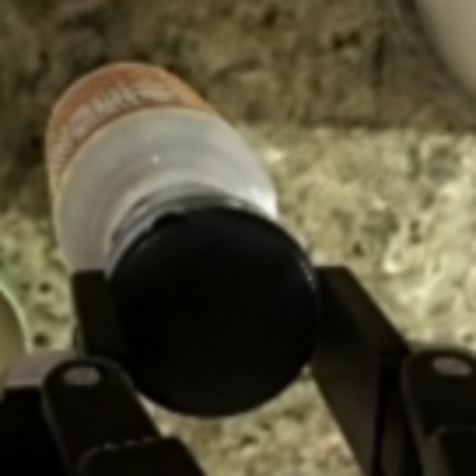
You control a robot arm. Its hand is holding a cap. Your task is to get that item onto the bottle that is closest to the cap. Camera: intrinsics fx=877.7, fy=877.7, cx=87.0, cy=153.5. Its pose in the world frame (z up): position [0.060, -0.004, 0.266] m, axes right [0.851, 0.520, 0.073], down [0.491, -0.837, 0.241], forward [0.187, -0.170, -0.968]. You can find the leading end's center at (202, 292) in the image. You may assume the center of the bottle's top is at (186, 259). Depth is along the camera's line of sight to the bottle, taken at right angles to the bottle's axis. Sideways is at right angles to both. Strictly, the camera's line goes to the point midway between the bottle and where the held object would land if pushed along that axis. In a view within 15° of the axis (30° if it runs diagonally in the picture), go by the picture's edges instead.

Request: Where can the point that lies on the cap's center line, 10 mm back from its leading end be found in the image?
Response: (210, 310)
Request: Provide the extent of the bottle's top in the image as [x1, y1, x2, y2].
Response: [107, 182, 264, 332]
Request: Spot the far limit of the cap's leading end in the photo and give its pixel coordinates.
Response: (245, 378)
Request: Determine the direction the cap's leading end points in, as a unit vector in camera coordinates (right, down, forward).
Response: [-0.03, -0.18, 0.98]
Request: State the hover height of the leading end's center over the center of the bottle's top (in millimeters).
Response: 5.5
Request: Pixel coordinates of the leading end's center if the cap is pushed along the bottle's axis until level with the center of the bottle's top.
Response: (196, 281)
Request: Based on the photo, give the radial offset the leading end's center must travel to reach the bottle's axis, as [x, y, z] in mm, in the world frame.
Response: [-4.4, 3.0, 0.0]
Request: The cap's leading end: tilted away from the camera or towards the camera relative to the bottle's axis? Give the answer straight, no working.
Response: away
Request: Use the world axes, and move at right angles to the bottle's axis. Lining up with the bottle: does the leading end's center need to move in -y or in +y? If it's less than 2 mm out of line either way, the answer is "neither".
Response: +y
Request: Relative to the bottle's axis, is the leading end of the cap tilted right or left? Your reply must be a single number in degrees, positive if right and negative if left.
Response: +0.3
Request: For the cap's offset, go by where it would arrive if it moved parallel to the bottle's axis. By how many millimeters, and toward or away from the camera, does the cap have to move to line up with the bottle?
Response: 5.4 mm toward the camera.
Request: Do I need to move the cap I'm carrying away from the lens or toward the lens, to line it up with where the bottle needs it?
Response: I need to move it toward the lens.
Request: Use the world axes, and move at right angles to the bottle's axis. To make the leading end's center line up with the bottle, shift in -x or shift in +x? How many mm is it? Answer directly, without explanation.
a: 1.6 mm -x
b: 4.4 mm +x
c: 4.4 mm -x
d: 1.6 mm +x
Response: c
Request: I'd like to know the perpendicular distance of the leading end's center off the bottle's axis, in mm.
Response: 5.4
